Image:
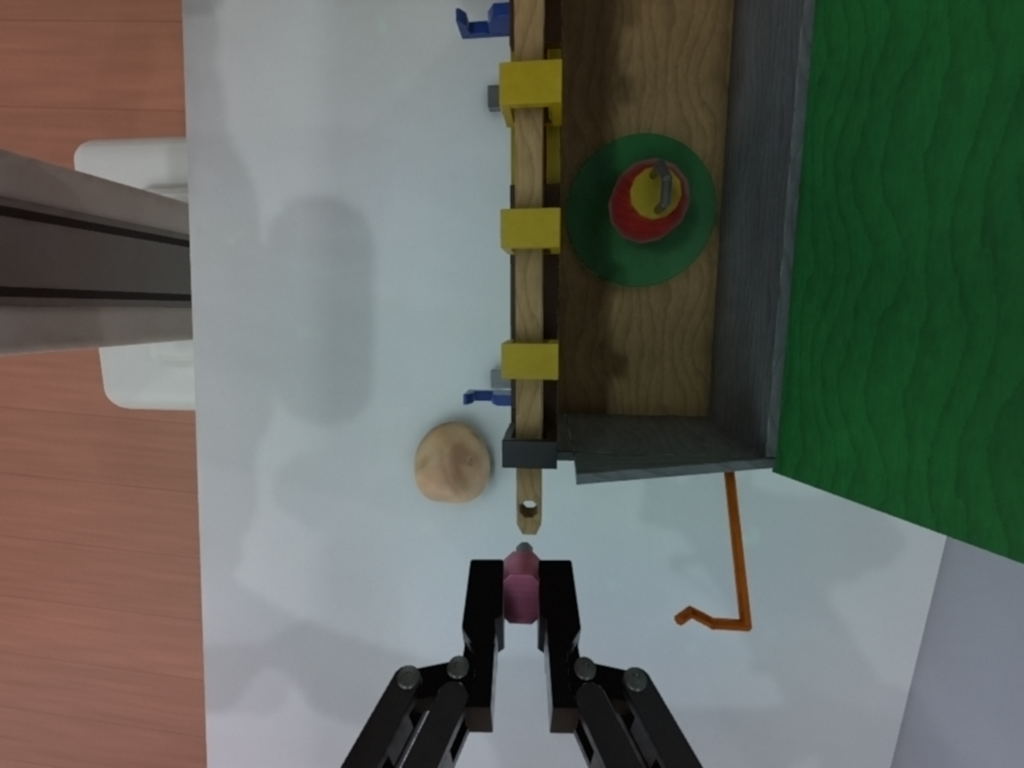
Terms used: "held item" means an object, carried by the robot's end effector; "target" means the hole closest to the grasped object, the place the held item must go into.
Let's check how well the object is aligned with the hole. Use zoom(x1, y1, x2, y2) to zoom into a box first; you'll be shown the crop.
zoom(460, 460, 640, 640)
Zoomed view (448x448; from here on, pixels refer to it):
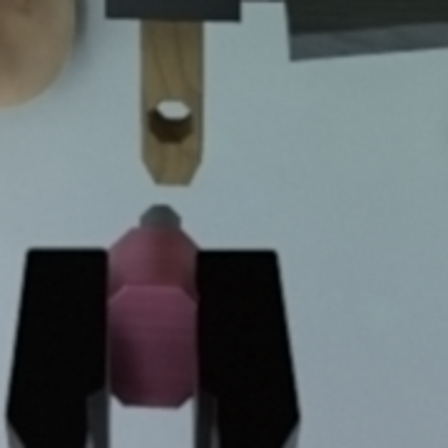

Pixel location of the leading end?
(161, 211)

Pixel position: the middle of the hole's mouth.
(171, 122)

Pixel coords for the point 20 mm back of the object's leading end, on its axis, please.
(155, 288)

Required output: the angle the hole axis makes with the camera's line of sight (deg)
24.0

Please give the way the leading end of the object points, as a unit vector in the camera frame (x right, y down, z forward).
[0.06, -0.07, 1.00]

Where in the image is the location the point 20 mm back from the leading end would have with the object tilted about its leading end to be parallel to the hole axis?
(147, 304)

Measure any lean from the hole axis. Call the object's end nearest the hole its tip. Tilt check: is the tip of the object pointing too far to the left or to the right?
left

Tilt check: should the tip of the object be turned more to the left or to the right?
right

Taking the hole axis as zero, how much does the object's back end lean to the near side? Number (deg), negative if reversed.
+5.5

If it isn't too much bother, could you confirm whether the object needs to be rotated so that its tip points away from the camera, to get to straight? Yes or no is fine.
No
